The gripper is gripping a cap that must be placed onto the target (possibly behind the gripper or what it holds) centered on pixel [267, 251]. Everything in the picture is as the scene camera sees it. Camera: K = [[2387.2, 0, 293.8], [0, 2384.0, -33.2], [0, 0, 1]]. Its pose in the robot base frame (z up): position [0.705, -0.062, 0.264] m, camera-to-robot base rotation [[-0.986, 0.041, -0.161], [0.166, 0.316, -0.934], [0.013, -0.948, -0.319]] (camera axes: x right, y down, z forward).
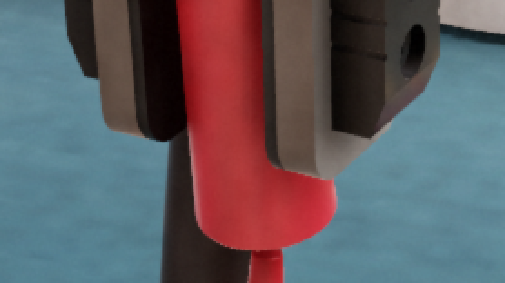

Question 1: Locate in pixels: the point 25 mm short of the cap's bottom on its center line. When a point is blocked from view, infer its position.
(246, 38)
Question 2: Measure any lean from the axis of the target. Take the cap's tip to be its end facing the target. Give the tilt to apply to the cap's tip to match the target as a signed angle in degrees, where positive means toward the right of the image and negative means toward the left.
-6°
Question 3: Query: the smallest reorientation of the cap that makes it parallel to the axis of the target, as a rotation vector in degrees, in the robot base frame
[9, -8, 0]
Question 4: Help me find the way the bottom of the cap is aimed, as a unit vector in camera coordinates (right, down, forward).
[0.09, 0.87, 0.48]
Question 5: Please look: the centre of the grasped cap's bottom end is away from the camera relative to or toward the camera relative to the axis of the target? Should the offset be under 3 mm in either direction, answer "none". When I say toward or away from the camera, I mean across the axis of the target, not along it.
none
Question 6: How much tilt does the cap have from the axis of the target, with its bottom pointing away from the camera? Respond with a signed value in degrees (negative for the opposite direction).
+10
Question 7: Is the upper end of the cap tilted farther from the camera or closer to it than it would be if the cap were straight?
closer
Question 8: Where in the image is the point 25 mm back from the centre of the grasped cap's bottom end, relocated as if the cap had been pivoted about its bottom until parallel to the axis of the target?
(268, 21)
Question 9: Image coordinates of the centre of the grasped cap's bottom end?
(266, 210)
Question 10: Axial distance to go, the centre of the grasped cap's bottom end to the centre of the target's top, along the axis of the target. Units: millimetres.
5.7 mm
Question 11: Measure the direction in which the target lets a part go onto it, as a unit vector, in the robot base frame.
[0.00, 0.00, -1.00]
